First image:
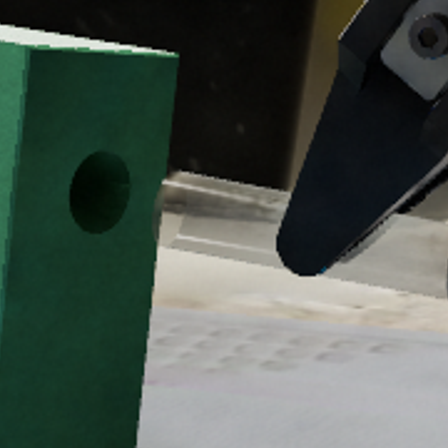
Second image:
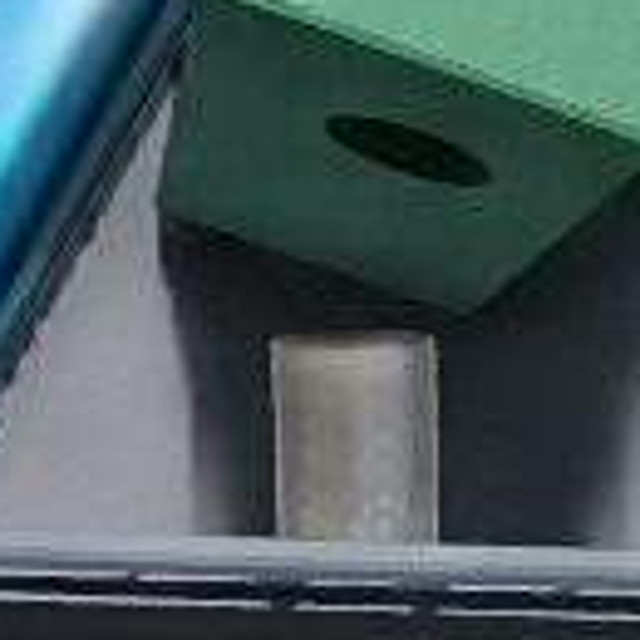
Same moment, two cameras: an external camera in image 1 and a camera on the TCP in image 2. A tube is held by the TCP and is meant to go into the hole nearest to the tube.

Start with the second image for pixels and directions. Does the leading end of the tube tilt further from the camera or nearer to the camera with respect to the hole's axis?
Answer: nearer
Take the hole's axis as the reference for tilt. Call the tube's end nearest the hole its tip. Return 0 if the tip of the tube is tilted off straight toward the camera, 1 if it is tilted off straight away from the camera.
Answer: 0
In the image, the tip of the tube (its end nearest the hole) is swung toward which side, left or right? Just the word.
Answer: left
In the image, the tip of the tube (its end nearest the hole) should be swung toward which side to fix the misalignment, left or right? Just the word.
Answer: right
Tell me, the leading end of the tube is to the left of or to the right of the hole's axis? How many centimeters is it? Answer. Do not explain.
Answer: right, 0.05 cm
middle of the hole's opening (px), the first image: [100, 192]
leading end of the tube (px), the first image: [169, 208]
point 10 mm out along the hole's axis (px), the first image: [149, 202]
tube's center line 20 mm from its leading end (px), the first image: [301, 233]
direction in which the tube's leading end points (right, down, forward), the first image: [-0.92, -0.17, 0.35]
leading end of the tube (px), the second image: [353, 340]
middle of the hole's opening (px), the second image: [408, 151]
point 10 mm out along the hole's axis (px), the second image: [362, 288]
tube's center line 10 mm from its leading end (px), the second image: [357, 490]
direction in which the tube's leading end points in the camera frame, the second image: [-0.02, -1.00, 0.08]
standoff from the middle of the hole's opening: 1.34 cm
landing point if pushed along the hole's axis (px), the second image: [414, 155]
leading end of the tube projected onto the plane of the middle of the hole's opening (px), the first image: [102, 194]
